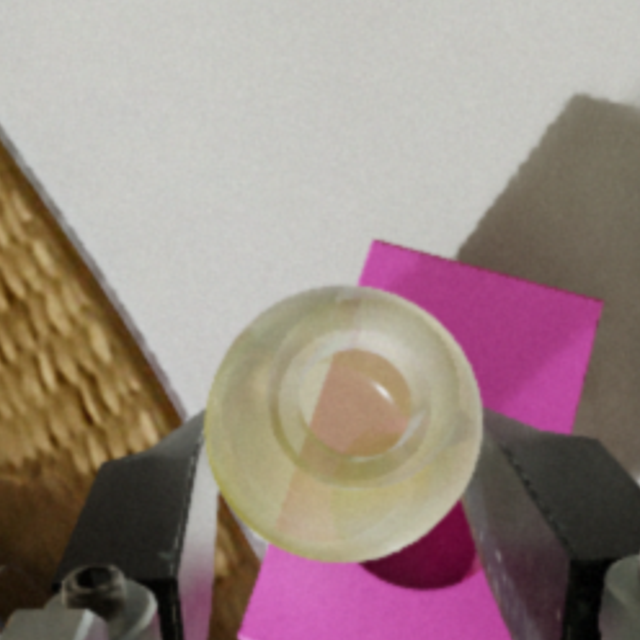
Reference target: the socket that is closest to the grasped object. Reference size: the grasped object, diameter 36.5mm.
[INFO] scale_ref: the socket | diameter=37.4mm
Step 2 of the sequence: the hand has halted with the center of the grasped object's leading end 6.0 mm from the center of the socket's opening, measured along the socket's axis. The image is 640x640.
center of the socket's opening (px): (419,500)
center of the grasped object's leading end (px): (321,452)
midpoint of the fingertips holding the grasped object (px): (329,417)
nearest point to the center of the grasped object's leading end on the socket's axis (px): (423,493)
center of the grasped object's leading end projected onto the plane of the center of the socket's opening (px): (320,460)

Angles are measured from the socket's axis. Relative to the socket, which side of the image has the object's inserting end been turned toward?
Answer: Left

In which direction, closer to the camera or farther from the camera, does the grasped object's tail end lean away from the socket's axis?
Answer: closer
